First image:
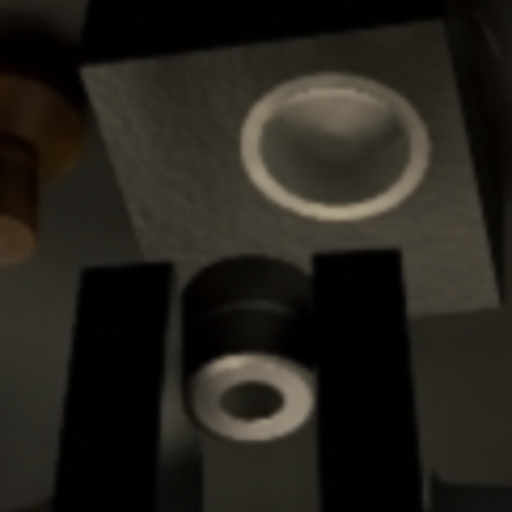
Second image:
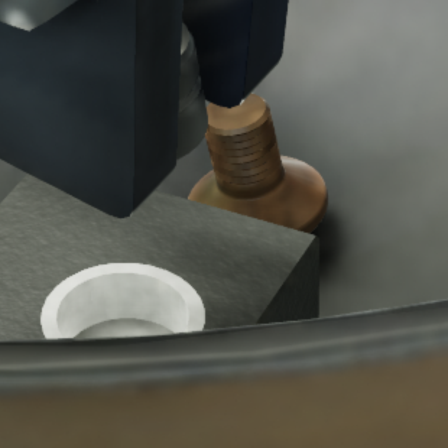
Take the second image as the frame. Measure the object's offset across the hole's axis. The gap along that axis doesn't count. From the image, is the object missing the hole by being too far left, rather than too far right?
No

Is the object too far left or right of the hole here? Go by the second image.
right

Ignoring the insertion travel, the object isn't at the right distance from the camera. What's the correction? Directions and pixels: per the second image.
Bring it closer to the camera.

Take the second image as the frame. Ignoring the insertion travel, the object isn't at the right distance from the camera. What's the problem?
It's too far from the camera.

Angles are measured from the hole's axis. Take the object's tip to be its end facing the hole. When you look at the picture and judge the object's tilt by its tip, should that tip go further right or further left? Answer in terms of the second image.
The tip should go further left.
